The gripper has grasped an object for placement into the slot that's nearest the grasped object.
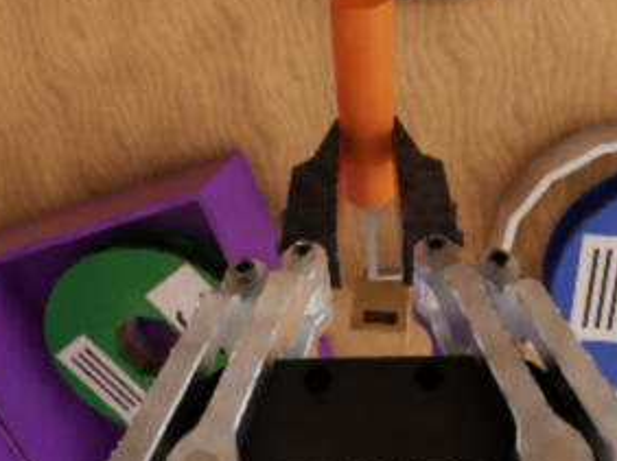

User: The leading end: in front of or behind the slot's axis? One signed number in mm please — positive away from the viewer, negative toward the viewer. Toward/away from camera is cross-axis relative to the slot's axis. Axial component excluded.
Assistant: 2.9

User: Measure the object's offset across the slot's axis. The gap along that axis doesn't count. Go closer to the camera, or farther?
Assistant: Closer.

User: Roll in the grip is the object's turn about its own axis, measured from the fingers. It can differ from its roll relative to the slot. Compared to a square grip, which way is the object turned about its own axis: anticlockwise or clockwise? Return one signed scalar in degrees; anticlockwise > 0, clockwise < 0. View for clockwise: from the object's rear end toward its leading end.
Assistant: 1
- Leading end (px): (384, 275)
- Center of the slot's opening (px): (379, 317)
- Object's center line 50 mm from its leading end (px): (383, 190)
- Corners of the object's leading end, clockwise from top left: (367, 270), (400, 269), (402, 279), (368, 281)
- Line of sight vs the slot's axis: 33°
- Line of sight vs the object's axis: 35°
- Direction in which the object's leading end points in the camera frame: [0.05, 0.79, 0.62]
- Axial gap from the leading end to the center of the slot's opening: 25.7 mm
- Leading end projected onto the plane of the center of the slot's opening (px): (386, 311)
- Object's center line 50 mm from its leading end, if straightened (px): (381, 186)
